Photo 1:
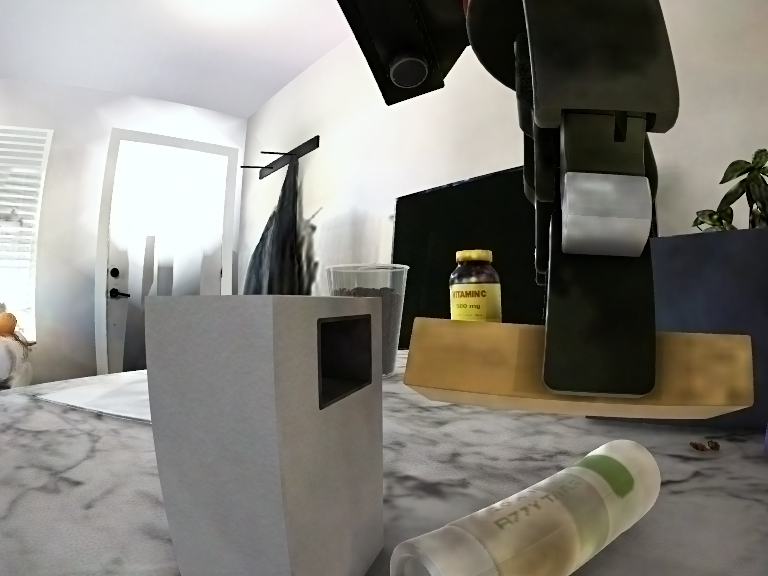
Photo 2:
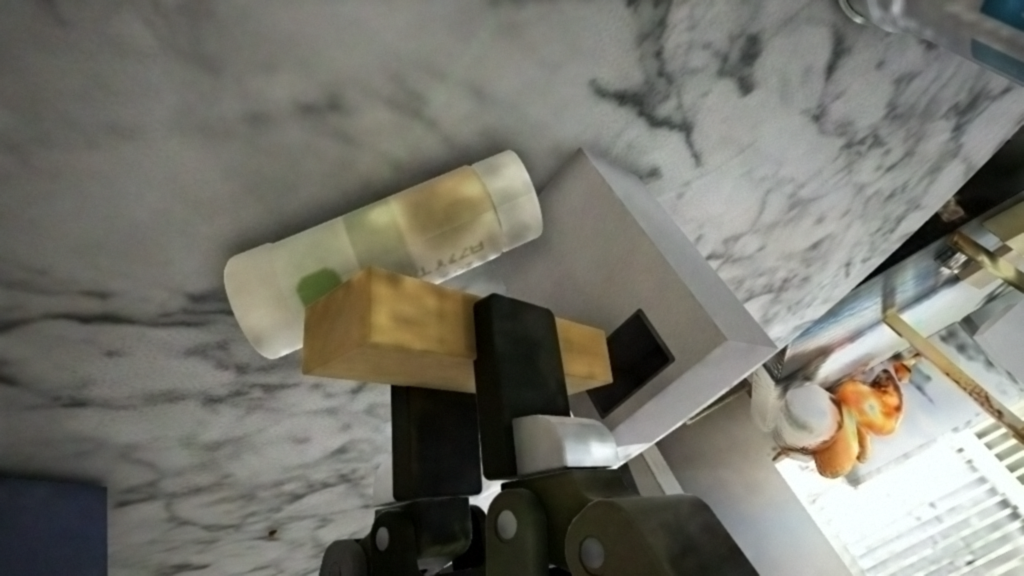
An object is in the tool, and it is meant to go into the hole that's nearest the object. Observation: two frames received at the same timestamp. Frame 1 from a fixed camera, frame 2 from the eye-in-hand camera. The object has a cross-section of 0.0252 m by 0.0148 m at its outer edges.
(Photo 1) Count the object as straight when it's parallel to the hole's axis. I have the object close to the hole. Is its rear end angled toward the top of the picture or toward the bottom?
Bottom

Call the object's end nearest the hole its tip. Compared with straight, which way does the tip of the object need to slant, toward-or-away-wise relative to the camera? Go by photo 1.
Toward the camera

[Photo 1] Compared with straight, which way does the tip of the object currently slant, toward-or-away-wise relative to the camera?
Away from the camera

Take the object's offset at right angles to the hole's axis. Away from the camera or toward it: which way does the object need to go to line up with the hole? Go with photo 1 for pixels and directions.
toward

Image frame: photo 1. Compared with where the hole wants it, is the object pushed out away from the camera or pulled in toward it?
Pushed out

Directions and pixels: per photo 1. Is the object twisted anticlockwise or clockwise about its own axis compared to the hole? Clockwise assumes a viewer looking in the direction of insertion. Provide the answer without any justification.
clockwise
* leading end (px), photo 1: (422, 362)
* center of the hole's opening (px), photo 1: (348, 356)
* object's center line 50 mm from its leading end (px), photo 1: (636, 379)
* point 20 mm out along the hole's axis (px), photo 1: (431, 359)
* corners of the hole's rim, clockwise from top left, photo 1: (320, 322), (369, 317), (369, 380), (322, 404)
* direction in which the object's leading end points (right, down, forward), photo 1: [-0.93, -0.05, 0.37]
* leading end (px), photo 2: (573, 367)
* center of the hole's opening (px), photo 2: (621, 364)
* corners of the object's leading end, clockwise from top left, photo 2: (537, 354), (605, 330), (614, 382), (543, 402)
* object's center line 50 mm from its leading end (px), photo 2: (433, 341)
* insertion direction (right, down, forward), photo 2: [0.70, 0.14, 0.70]
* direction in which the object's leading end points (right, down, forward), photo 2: [0.70, 0.21, 0.68]
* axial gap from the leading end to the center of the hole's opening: 16.8 mm
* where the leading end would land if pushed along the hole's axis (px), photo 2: (607, 369)
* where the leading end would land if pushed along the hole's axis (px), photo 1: (356, 359)

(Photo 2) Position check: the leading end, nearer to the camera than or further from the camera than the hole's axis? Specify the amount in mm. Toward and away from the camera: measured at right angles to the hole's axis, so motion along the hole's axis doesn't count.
further, 4.7 mm

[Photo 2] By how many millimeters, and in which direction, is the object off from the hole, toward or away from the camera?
4.7 mm away from the camera
